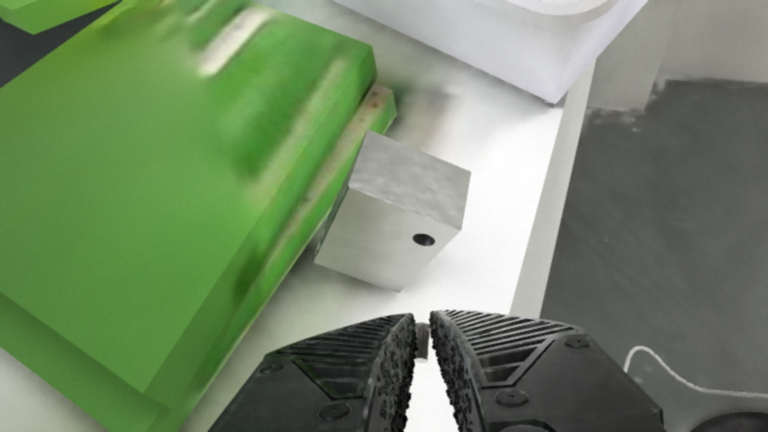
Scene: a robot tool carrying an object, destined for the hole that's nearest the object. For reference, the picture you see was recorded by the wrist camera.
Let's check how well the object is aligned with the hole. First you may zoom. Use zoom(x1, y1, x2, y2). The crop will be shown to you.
zoom(310, 130, 560, 380)
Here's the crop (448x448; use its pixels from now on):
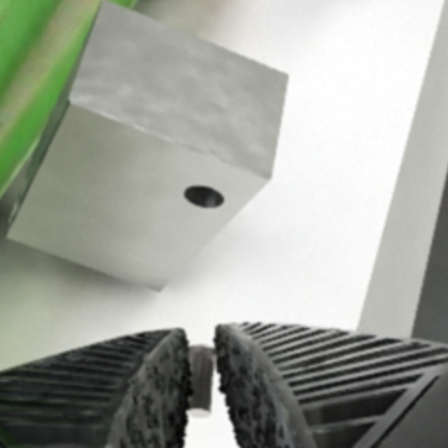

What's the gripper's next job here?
Tilt the object's rear end 6° left and 5° away from the camera, pivoting on its leading end. Shift the object 5.6 mm left and 8.7 mm away from the camera. Then slide it straight in.

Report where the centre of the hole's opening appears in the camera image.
(203, 197)

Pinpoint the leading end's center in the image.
(203, 350)

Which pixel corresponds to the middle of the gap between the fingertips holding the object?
(204, 370)

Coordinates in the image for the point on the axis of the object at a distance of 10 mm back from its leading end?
(199, 407)

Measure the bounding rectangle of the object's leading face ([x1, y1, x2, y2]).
[182, 340, 224, 360]

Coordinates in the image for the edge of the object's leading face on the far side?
(201, 360)

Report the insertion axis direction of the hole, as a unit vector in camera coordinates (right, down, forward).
[0.23, -0.81, 0.54]

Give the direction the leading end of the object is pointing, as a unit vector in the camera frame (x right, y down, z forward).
[0.11, -0.78, 0.62]

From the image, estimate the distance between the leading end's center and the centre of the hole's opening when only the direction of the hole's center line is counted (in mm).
35.1 mm

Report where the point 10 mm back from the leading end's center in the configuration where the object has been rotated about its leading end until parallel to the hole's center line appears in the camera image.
(192, 408)

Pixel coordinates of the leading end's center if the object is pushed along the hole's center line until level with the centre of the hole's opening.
(236, 179)
